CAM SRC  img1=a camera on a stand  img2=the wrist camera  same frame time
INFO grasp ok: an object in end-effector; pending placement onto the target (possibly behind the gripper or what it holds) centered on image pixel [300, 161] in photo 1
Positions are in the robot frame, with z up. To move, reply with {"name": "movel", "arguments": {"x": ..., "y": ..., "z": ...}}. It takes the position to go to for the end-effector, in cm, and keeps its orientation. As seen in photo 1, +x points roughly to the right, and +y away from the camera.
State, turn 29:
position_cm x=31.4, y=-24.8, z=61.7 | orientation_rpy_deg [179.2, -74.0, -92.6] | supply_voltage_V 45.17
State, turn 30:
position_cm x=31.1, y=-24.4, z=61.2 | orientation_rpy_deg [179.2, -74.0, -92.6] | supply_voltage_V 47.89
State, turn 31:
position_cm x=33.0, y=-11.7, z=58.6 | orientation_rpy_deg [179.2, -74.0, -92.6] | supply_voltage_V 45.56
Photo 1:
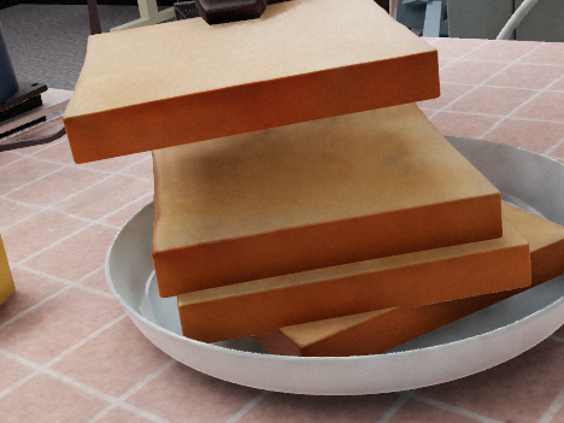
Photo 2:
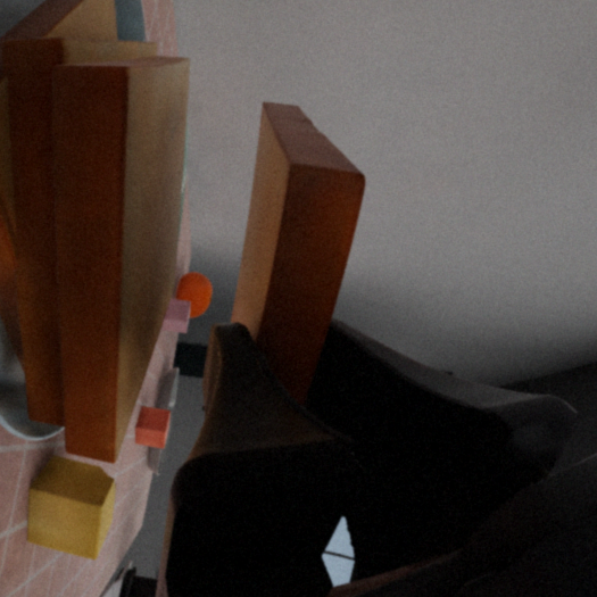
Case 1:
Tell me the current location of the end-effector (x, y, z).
x=33.0, y=-11.7, z=58.6
